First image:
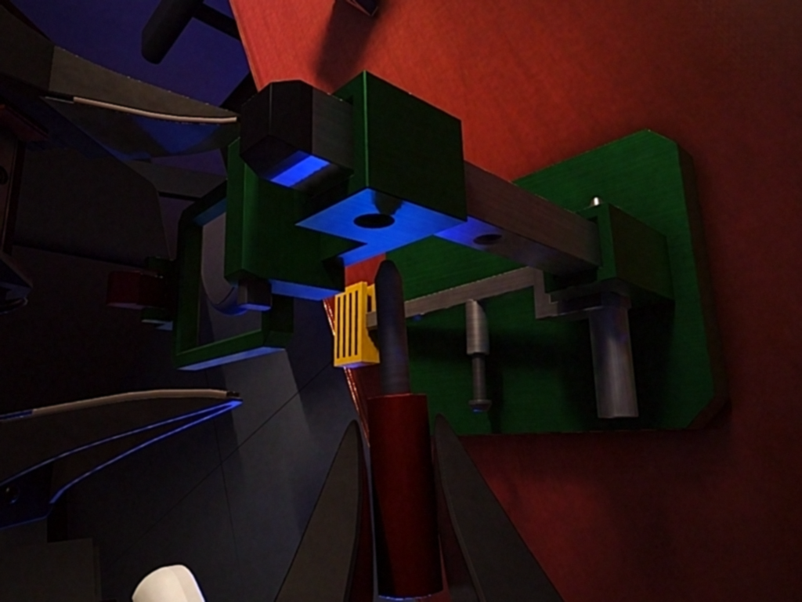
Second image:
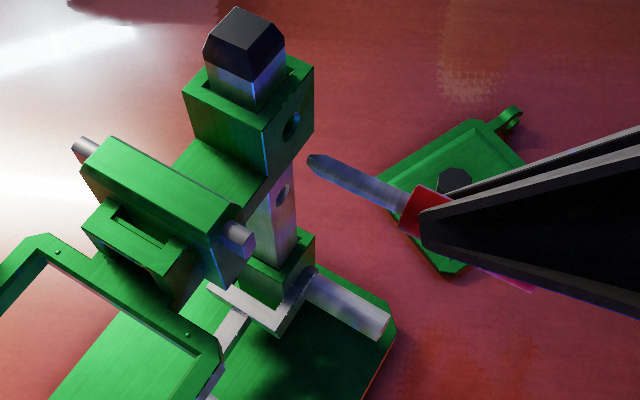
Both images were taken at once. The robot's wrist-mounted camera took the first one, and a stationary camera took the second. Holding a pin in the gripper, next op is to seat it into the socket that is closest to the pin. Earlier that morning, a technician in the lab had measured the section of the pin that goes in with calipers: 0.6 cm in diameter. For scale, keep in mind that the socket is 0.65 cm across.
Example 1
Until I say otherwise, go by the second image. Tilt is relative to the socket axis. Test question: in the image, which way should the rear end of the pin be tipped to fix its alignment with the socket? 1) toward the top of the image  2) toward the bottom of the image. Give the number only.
2
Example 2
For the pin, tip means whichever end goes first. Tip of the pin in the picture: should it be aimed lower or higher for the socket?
higher
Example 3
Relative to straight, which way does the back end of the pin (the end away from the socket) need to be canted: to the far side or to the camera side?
Camera side
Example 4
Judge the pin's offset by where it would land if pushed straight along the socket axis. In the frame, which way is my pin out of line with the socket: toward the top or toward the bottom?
bottom
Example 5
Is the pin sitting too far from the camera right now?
Yes
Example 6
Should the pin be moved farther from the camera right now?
No
